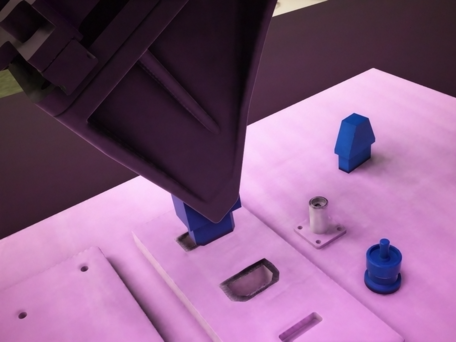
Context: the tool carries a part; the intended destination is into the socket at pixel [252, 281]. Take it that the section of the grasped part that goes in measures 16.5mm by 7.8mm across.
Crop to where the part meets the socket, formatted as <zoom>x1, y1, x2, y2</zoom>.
<zoom>140, 152, 330, 342</zoom>
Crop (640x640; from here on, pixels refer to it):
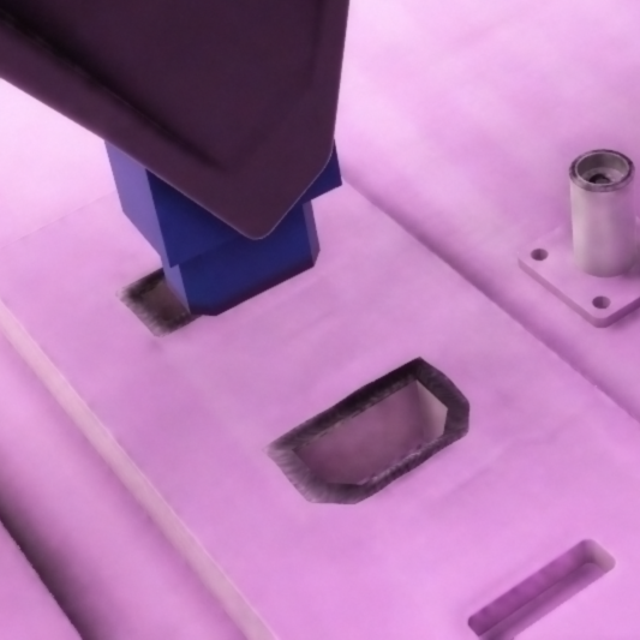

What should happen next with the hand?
Roll the part 3.6 degrees counterclockwise, as seen from its back end. Move the part 11.4 mm right and 5.4 mm to the near side. Then slide it straight in.

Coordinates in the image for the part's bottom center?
(248, 272)

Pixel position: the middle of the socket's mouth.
(378, 435)

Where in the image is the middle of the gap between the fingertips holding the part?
(259, 159)

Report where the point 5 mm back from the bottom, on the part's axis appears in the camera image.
(240, 238)

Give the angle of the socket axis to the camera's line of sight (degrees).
42.9 degrees

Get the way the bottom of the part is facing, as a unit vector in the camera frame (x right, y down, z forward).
[0.15, 0.82, 0.56]

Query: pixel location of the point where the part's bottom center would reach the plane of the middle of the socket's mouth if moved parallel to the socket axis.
(277, 418)

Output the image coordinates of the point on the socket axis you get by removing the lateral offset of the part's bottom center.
(355, 287)
